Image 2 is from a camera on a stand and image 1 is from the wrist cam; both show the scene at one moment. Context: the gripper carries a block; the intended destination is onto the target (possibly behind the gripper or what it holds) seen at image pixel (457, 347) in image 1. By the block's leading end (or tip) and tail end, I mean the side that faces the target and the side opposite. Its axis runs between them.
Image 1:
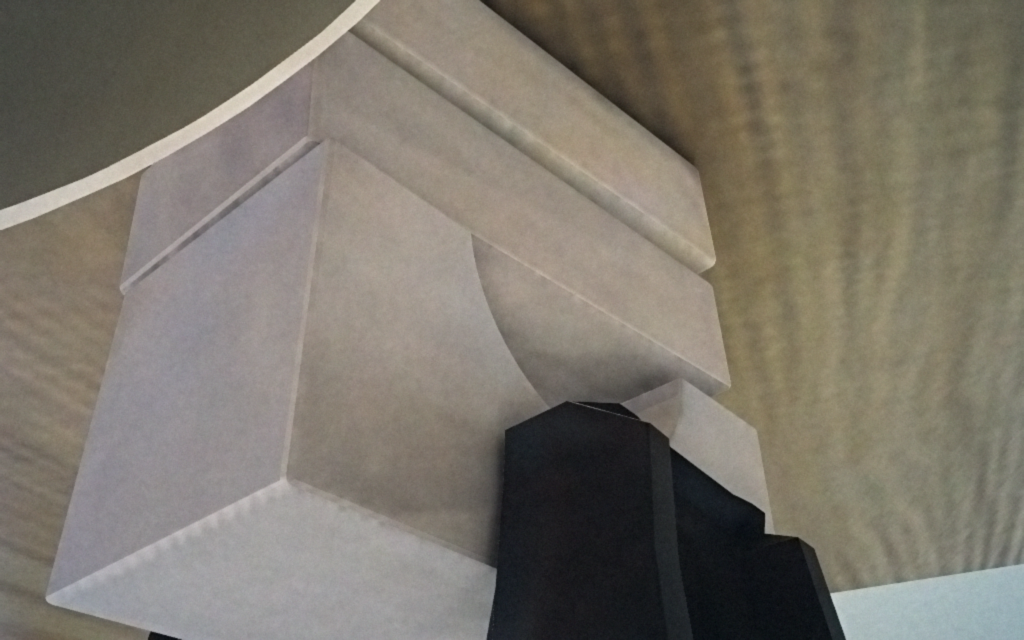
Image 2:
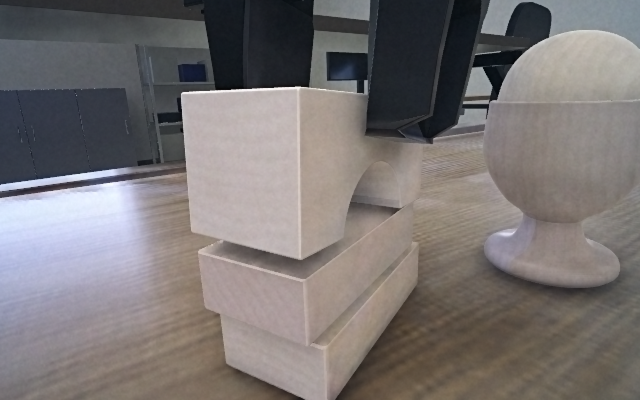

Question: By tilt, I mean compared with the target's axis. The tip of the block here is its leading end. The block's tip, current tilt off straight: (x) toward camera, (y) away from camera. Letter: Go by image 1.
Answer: y
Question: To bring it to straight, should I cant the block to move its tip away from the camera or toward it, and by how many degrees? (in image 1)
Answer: Tip toward the camera, 3°
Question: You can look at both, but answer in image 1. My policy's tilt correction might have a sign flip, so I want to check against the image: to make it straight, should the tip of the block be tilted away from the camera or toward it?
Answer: The tip should be tilted toward the camera.
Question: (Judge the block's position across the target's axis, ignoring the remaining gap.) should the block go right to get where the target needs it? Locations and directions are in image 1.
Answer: no
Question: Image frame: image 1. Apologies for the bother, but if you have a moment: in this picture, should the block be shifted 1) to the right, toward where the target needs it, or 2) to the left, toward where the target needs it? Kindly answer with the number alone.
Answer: 2
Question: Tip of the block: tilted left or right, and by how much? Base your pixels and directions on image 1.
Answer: Right by 3°
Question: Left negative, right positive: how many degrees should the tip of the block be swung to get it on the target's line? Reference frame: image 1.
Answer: -3°
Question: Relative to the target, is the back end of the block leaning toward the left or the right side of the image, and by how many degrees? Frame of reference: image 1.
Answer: Toward the left side, 3 degrees
